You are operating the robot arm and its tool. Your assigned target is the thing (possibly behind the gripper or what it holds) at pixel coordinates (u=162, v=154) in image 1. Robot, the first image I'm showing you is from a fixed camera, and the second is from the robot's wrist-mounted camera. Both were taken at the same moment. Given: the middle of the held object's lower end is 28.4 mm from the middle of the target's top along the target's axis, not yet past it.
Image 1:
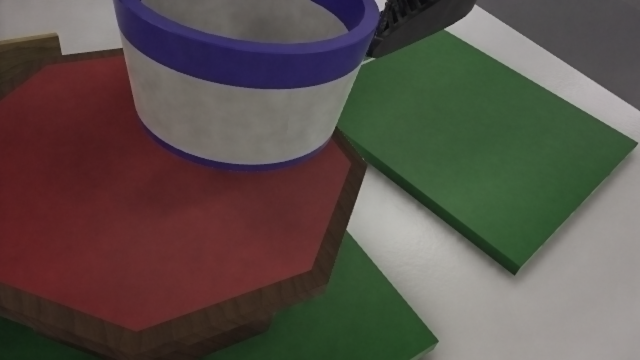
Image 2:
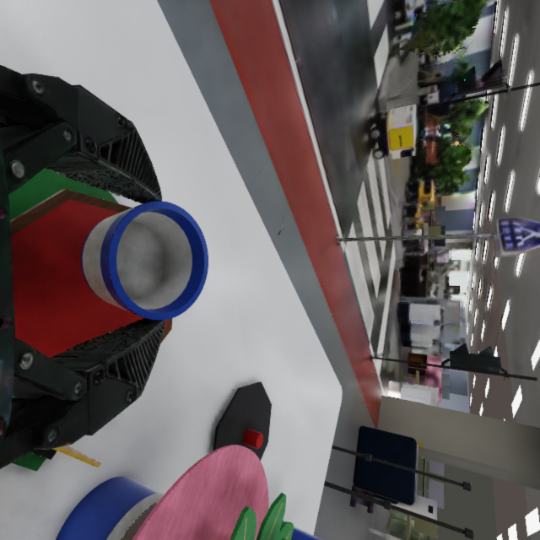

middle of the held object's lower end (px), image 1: (238, 109)
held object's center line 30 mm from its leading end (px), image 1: (247, 16)
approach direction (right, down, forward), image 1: [-0.17, 0.70, 0.69]
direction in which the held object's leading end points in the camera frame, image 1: [-0.18, 0.75, 0.64]
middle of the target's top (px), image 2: (100, 297)
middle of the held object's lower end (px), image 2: (128, 260)
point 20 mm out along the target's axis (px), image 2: (119, 299)
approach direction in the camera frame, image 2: [-0.87, -0.02, 0.49]
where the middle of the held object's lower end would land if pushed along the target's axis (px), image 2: (101, 260)
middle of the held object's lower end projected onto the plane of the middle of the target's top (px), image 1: (233, 175)
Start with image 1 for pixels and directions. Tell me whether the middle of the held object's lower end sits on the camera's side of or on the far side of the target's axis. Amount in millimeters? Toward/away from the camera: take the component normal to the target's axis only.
camera's side, 9.6 mm
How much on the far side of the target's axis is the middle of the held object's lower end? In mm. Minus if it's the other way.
-9.6
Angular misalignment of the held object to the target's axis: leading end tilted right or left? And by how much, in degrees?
left, 1 degree
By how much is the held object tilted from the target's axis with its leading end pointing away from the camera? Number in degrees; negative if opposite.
-4
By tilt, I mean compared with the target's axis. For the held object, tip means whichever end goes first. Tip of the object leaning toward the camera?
Yes
